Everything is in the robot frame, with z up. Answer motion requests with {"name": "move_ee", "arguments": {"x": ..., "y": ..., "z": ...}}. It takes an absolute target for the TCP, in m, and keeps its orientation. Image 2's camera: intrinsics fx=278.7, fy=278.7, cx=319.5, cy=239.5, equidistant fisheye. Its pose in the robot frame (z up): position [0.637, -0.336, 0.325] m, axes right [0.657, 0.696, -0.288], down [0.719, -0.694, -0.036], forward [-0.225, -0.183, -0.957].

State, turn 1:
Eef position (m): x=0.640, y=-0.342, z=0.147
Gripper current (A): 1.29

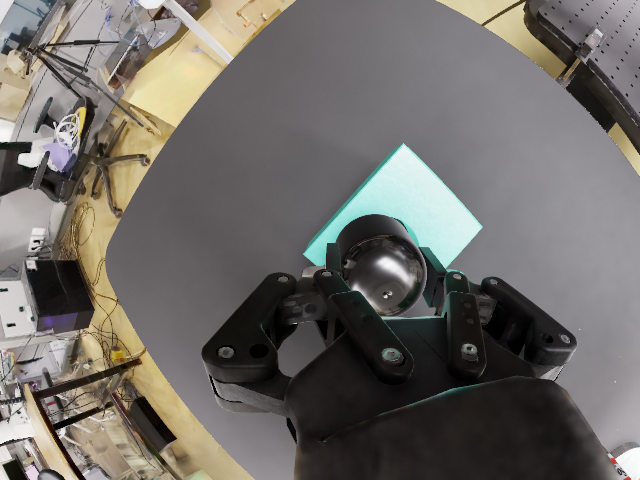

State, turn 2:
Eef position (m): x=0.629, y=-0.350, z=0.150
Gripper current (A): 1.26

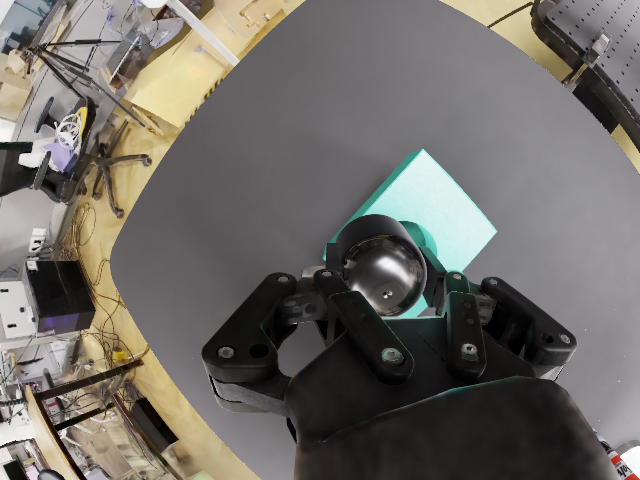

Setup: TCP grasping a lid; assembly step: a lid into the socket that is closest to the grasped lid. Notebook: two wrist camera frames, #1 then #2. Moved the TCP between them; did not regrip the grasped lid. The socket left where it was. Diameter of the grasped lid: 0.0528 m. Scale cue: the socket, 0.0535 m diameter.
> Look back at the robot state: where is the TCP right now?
x=0.629, y=-0.350, z=0.150

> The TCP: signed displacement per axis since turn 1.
x=-0.011, y=-0.008, z=0.003

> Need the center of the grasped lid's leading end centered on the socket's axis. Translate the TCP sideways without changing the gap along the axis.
{"name": "move_ee", "arguments": {"x": 0.648, "y": -0.339, "z": 0.144}}

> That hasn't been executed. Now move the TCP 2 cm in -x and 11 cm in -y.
{"name": "move_ee", "arguments": {"x": 0.609, "y": -0.460, "z": 0.150}}
